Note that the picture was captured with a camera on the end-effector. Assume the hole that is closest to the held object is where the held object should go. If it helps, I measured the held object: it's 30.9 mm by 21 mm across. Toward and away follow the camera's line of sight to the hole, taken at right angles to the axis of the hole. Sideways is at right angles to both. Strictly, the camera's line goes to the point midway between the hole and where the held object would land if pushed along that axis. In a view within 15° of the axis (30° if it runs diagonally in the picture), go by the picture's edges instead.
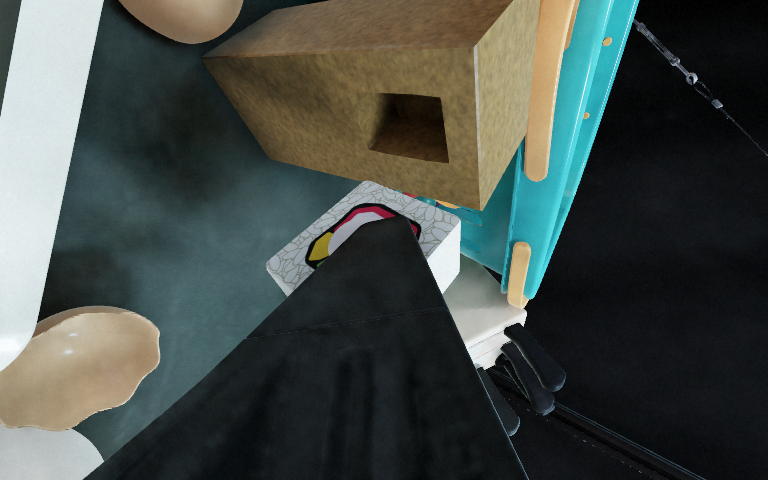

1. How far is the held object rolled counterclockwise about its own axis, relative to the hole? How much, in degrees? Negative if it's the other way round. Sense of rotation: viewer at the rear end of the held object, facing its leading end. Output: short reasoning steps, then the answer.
Across its leading end, its midline runs from [373, 205] to [462, 246]
Matched to the hole, that would run from [373, 206] to [462, 244]
So it's rolled about 3° clockwise
=> -3
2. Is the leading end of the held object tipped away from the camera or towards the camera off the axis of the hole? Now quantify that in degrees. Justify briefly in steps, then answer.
If it were straight, the held object would be seen about 60° from end-on
It's seen about 59° from end-on
Its rear end leans 60 - 59 = 1° towards the camera, so its leading end points away from the camera
=> Away, 1°
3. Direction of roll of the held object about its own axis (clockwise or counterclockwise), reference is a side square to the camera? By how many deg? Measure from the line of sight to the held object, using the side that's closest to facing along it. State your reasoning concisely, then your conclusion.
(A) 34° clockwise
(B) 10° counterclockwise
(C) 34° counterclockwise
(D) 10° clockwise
Across its leading end, its midline runs from [373, 205] to [462, 246]
Square to the camera, that would run from [374, 185] to [453, 262]
So it's rolled about 34° counterclockwise
=> C
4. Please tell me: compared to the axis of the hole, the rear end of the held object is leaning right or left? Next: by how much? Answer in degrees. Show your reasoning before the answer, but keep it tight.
Leading end at [413, 223]
10 mm back along its center line: [391, 247]
If it were straight, that would be at [395, 251]
The difference has a component of 5.8 px left
At about 3.76 px/mm, that's 5.8 / 3.76 = 1.5 mm
Its rear end leans asin(1.5 / 10) = 9° that way, so its leading end points right
=> Left, 9°
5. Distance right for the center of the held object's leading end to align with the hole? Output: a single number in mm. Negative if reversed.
-20.7
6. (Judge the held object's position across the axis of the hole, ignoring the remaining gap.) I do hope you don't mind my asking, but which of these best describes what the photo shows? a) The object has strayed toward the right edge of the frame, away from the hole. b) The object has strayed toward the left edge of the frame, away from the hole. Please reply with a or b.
a
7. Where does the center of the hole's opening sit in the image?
[398, 128]
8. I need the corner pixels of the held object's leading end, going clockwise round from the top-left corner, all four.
[366, 178], [463, 217], [461, 269], [379, 227]
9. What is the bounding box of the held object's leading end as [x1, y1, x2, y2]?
[366, 178, 463, 269]
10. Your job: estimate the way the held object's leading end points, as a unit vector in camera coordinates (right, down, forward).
[0.64, -0.64, 0.43]
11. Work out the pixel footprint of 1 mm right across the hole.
3.2
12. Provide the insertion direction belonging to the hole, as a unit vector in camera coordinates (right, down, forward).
[0.53, -0.74, 0.41]
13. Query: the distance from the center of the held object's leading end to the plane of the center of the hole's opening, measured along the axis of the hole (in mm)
25.1 mm
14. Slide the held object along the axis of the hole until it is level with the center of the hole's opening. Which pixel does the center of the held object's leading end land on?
[452, 165]
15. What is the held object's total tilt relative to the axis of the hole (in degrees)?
9°
